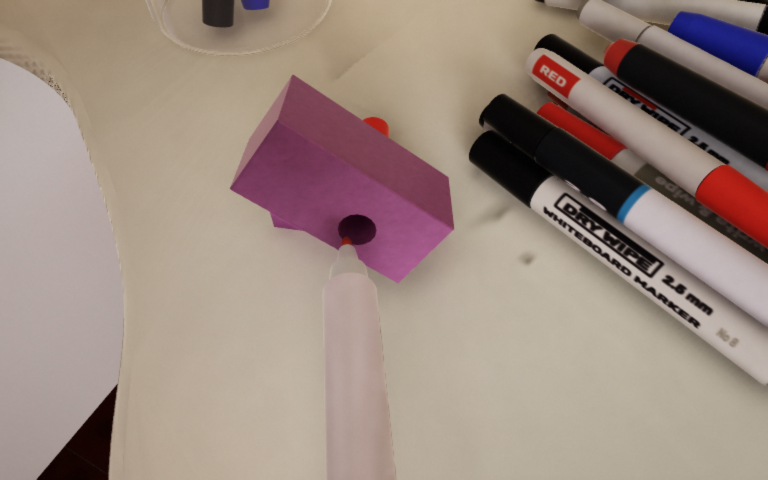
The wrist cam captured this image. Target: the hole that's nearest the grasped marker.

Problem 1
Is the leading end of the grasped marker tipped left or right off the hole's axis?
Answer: Left

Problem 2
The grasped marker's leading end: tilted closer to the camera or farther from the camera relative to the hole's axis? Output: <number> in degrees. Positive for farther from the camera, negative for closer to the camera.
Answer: -1

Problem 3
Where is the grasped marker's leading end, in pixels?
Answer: (346, 237)

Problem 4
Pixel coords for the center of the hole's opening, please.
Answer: (357, 230)

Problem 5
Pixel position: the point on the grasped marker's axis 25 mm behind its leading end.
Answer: (349, 295)

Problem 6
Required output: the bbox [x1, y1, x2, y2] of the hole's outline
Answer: [338, 214, 376, 244]

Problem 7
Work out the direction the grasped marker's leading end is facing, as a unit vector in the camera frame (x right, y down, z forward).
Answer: [-0.09, -0.64, 0.76]

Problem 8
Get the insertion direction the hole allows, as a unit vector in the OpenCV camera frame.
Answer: [0.02, -0.62, 0.78]

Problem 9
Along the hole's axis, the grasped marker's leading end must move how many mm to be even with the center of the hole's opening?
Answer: 3.6 mm

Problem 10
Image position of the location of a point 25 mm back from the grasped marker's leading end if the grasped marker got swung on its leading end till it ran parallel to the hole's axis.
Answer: (340, 294)

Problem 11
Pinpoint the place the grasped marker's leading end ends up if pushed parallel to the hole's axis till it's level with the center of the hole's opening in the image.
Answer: (347, 230)
